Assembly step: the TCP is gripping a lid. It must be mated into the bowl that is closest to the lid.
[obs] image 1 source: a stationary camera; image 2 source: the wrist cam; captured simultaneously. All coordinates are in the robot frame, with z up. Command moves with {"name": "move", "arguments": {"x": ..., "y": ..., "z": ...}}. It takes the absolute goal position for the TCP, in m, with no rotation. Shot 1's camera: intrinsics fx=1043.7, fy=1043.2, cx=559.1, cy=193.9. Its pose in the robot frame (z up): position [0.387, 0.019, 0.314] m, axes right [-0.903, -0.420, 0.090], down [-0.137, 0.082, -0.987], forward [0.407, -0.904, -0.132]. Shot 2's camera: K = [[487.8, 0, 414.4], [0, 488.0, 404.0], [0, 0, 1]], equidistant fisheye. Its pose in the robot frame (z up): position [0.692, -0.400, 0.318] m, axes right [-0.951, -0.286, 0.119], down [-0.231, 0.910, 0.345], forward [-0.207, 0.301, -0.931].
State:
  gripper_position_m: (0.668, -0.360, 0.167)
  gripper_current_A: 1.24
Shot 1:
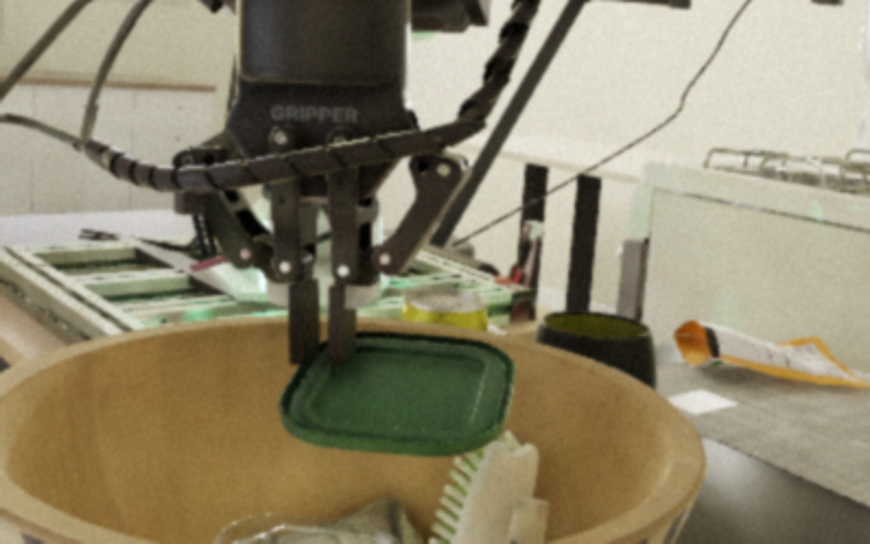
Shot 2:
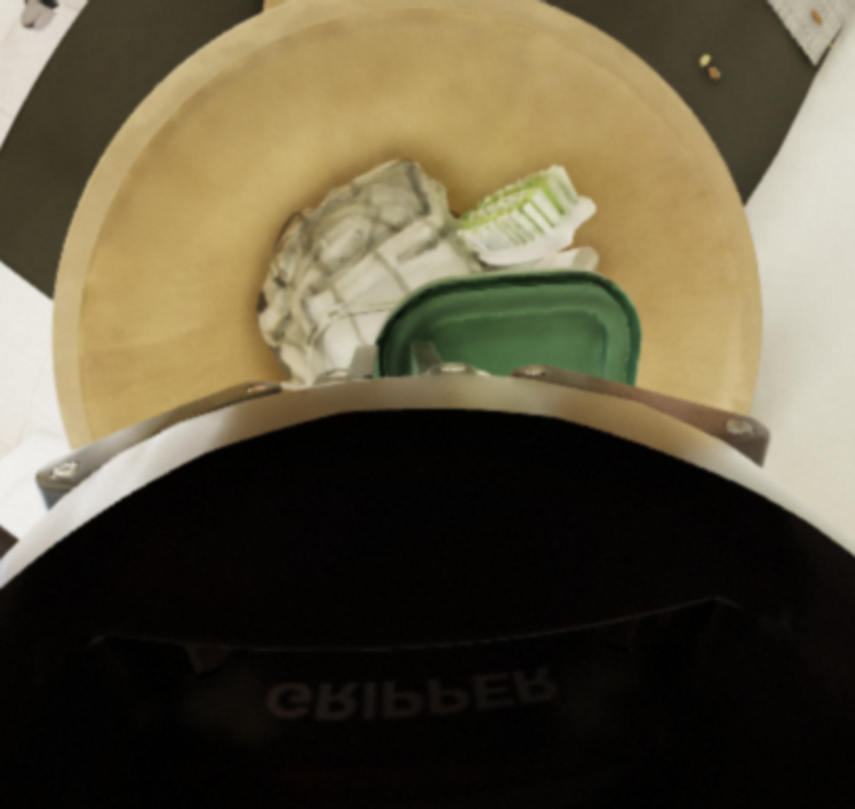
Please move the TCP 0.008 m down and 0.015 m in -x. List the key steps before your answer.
Now at (0.668, -0.360, 0.167)
Move by (-0.015, 0.000, -0.008)
x: 0.668 - 0.015 = 0.653
y: -0.360 + 0.000 = -0.360
z: 0.167 - 0.008 = 0.159
So: {"name": "move", "arguments": {"x": 0.653, "y": -0.360, "z": 0.159}}
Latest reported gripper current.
1.24 A
